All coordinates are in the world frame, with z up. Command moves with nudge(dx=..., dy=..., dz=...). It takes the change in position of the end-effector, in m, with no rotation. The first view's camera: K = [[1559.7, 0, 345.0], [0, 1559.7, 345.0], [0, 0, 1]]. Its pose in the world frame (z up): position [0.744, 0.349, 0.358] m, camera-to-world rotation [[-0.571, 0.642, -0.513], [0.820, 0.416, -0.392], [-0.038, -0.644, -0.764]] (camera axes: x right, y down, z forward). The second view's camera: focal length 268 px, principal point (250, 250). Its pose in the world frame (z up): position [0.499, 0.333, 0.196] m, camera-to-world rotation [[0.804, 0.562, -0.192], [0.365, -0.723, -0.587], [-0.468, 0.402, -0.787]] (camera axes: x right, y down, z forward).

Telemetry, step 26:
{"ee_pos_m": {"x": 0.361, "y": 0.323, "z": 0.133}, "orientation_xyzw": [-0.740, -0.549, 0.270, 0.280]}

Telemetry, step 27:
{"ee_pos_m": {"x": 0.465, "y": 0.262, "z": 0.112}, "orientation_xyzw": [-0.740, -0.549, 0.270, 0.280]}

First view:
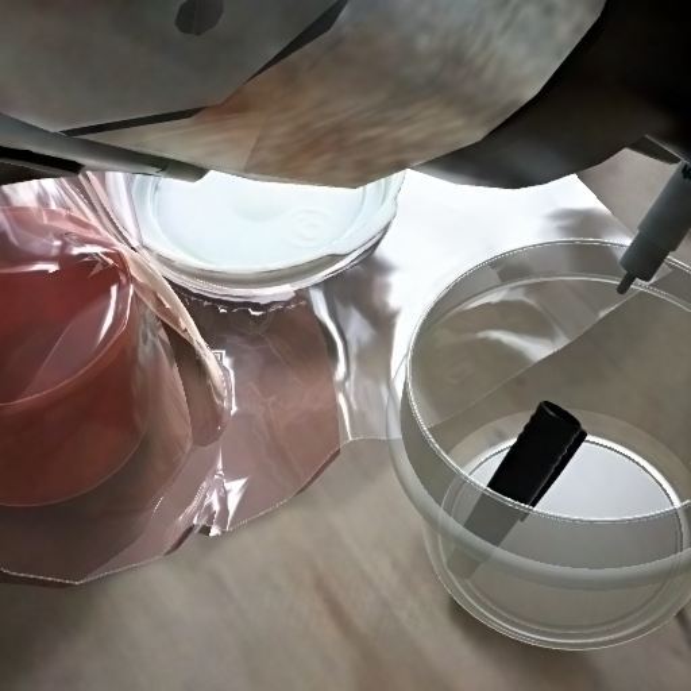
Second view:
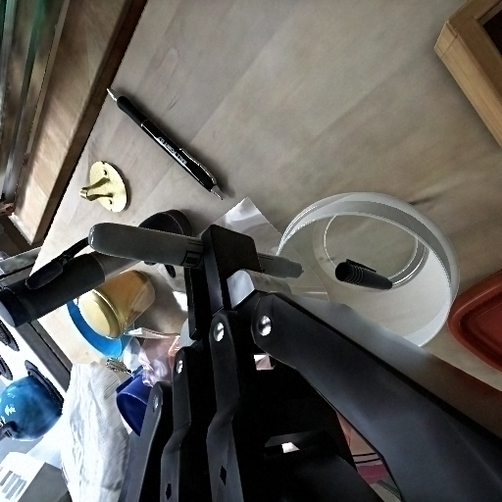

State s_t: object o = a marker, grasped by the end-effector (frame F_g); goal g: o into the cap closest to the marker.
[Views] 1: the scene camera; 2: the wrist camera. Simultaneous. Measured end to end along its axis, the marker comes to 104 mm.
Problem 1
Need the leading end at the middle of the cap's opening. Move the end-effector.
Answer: nudge(dx=0.020, dy=-0.002, dz=-0.028)

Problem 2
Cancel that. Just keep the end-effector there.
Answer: nudge(dx=0.000, dy=0.000, dz=0.000)
